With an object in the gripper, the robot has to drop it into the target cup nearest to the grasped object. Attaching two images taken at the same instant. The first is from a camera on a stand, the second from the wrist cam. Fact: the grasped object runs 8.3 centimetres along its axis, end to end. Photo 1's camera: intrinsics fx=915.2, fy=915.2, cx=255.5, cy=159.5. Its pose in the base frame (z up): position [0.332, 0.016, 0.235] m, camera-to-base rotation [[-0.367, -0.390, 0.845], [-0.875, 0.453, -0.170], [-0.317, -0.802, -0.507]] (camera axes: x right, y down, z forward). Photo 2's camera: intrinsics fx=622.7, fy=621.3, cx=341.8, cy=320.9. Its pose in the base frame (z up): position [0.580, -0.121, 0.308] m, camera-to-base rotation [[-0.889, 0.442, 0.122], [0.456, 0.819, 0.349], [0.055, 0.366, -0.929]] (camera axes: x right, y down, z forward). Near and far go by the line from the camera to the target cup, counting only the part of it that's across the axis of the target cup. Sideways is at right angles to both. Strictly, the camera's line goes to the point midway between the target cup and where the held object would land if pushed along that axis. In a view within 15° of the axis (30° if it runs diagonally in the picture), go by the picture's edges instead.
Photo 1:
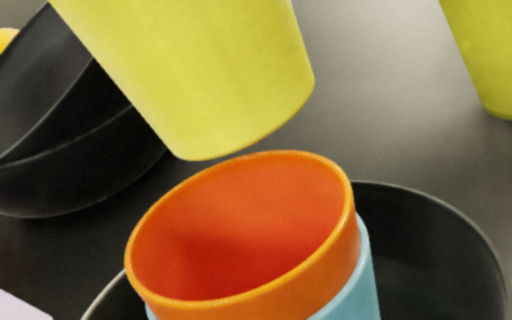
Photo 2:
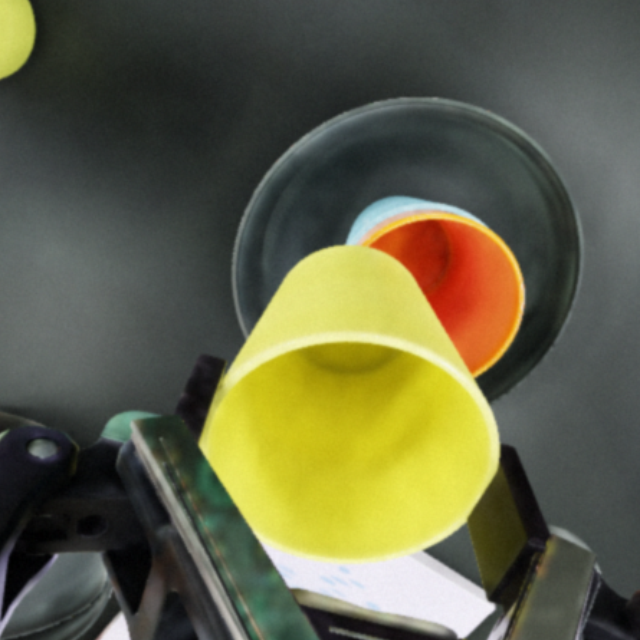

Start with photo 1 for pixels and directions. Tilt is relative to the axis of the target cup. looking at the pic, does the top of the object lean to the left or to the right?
left
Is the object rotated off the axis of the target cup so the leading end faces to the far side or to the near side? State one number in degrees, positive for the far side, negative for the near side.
-6
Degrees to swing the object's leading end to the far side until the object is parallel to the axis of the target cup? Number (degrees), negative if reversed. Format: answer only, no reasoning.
6
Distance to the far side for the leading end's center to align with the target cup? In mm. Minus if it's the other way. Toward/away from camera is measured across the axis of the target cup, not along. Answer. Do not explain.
-31.1
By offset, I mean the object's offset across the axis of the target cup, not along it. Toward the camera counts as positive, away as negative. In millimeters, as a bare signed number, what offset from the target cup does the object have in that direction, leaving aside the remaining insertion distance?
-31.1
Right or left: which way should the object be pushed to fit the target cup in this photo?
It should be pushed to the left.
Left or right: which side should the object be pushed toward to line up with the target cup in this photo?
left
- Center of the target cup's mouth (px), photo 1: (235, 220)
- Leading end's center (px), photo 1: (243, 115)
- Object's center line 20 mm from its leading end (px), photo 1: (217, 66)
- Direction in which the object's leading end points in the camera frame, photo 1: [0.44, 0.80, 0.41]
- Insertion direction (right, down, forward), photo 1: [0.32, 0.80, 0.51]
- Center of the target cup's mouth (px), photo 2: (430, 307)
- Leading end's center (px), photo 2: (349, 311)
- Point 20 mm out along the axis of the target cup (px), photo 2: (440, 325)
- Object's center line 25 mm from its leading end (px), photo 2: (349, 345)
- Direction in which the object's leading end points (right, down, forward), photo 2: [0.01, -0.49, 0.87]
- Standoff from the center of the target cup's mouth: 17.9 mm
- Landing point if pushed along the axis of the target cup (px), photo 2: (346, 295)
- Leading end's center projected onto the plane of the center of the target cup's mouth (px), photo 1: (259, 157)
